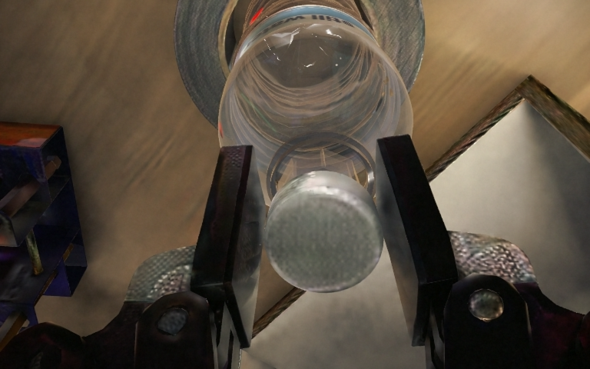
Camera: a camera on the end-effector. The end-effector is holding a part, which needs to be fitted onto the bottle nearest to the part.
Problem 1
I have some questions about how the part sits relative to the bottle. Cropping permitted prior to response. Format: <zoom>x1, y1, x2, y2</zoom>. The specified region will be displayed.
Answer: <zoom>230, 140, 400, 310</zoom>
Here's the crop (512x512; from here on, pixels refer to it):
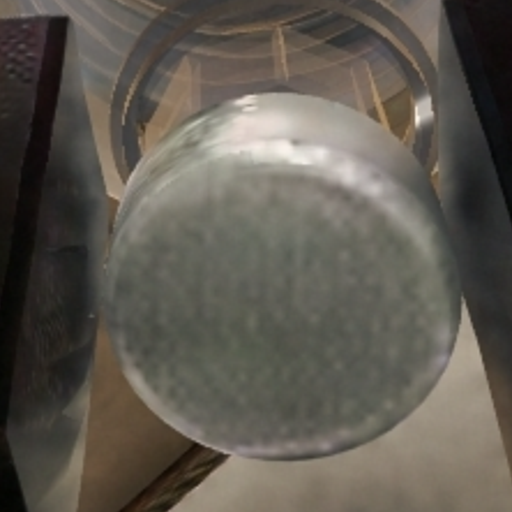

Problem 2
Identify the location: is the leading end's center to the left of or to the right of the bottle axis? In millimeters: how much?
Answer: 0 mm
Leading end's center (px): [279, 249]
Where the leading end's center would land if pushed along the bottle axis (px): [273, 185]

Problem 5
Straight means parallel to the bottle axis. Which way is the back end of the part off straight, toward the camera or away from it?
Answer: Toward the camera, by 6°.
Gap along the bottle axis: 9 mm
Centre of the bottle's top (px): [272, 183]
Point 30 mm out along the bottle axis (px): [294, 432]
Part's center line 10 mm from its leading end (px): [284, 317]
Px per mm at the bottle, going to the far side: 10.3
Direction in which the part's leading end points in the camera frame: [0.01, -0.42, 0.91]

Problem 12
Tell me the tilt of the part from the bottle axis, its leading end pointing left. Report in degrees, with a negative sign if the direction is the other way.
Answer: 0
